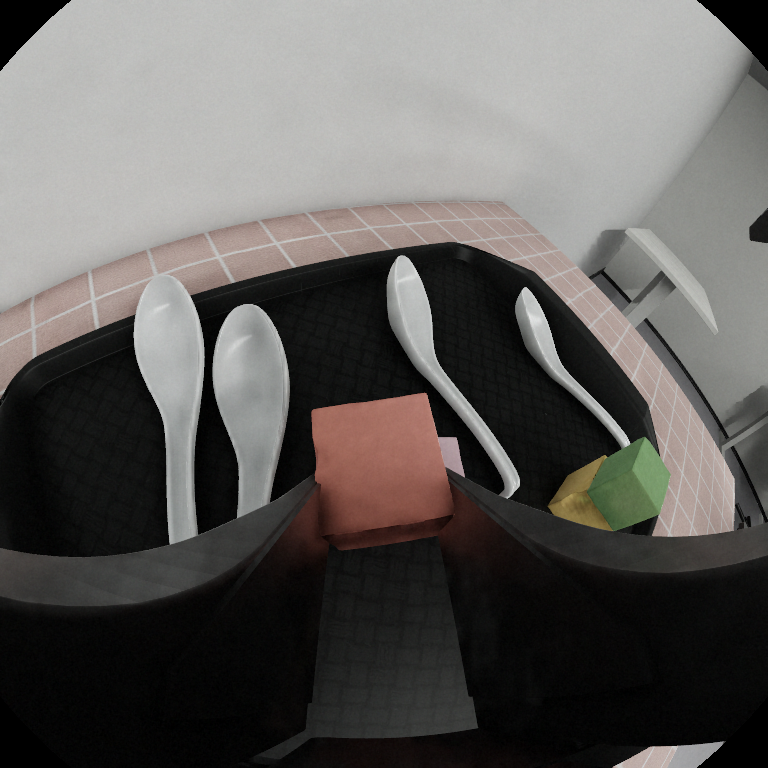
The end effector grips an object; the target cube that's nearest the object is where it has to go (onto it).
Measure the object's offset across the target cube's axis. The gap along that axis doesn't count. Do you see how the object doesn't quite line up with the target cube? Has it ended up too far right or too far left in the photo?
It's ended up too far left.
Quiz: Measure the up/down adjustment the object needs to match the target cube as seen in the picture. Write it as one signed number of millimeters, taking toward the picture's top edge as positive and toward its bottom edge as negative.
+12 mm
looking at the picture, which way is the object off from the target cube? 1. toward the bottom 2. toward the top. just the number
1
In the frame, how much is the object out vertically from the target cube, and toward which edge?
12 mm, toward the bottom edge
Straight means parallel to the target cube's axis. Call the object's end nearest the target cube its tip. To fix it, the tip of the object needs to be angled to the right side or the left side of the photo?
It needs to be angled to the left side.
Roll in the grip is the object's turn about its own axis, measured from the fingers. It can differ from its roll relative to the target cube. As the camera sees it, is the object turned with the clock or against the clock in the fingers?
against
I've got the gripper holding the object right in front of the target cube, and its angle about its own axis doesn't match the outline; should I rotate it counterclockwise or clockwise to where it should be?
Rotate it 1.8° clockwise.
